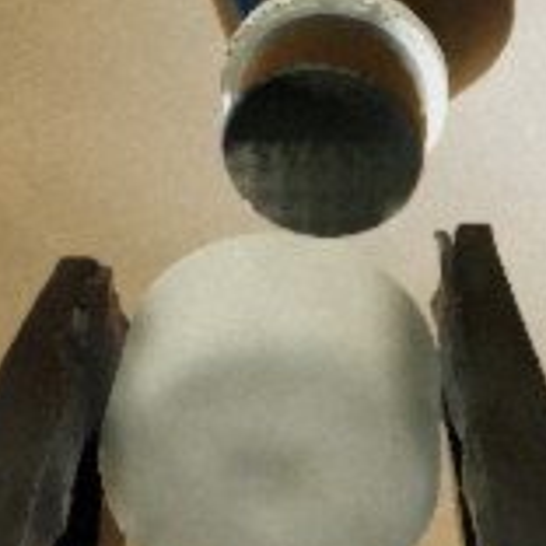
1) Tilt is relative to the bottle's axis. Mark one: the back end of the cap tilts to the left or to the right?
right
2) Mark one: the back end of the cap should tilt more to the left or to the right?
left
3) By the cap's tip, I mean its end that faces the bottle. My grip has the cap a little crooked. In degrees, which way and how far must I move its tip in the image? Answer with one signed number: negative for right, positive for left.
-2°
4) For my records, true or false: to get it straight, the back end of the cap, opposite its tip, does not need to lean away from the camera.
False
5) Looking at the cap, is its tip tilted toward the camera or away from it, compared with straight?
away
